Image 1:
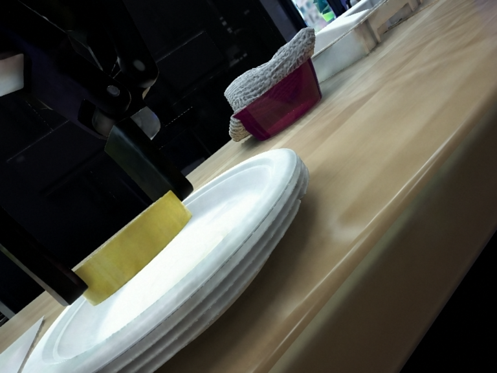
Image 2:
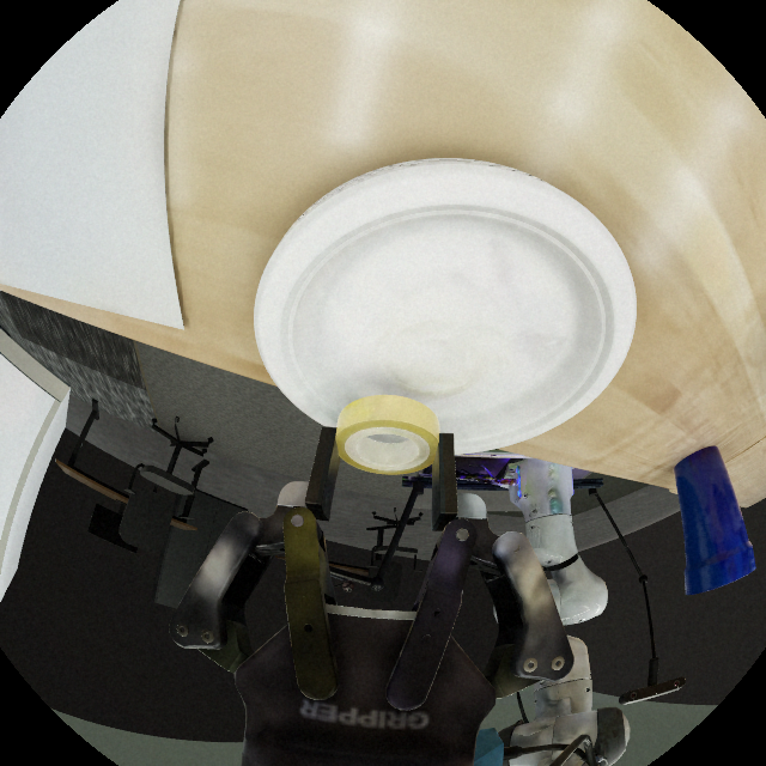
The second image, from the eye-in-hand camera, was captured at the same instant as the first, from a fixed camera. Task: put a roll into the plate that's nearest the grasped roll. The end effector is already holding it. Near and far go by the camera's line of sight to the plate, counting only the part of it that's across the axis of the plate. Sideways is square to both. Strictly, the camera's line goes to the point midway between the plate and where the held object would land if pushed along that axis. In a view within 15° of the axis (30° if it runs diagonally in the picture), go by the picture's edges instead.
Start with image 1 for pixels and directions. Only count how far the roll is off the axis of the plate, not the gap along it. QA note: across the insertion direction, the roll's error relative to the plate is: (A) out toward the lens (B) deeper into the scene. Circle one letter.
A
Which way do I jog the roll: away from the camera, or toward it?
away
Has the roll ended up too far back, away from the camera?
No
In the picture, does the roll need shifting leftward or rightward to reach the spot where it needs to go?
It needs shifting rightward.
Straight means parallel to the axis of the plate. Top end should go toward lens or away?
toward
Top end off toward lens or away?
away
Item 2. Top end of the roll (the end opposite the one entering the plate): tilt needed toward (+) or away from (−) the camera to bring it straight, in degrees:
5°
